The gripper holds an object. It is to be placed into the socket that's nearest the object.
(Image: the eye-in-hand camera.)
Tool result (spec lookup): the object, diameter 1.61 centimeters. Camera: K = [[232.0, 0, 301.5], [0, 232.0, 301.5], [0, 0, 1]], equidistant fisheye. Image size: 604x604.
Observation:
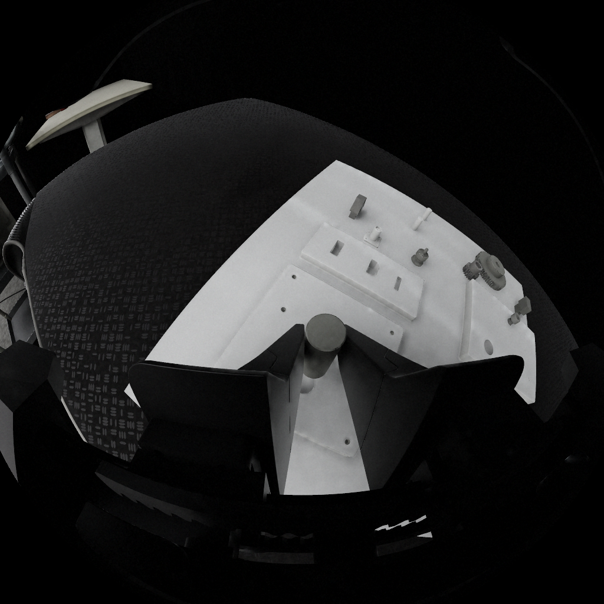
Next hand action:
Tilt the object's tail end 7° right and 3° down in the image, pivoting on its leading end. Move the object 2 mm left and 6 mm down in the image. Then guide it straight in.
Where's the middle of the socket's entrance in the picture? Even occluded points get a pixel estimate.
[303, 380]
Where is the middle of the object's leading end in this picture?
[314, 365]
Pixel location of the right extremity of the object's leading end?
[327, 365]
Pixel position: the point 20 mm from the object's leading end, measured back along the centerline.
[318, 354]
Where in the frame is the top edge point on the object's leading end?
[313, 352]
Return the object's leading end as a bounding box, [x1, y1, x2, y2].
[300, 352, 327, 378]
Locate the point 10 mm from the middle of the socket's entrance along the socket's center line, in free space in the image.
[306, 378]
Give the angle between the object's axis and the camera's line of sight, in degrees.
16
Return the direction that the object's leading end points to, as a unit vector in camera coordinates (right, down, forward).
[-0.05, 0.51, 0.86]
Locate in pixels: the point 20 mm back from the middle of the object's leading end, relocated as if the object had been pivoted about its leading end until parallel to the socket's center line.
[323, 357]
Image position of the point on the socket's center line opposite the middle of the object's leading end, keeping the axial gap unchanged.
[310, 375]
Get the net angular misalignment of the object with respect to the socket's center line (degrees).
8
